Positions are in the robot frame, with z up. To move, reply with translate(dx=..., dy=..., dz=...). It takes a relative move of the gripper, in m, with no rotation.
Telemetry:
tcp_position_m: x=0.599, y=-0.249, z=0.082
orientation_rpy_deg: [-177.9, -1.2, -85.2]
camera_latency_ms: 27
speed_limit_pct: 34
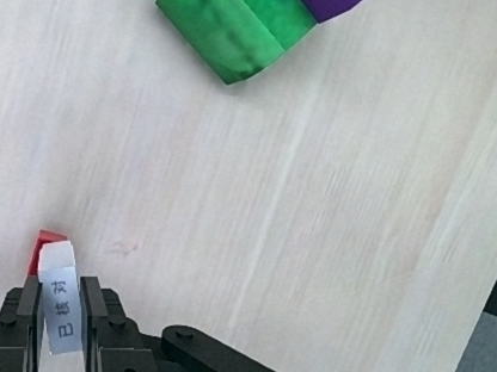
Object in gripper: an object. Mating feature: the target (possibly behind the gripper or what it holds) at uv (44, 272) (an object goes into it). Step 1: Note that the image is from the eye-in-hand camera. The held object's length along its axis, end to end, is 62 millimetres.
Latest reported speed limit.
34%

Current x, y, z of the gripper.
x=0.599, y=-0.249, z=0.082
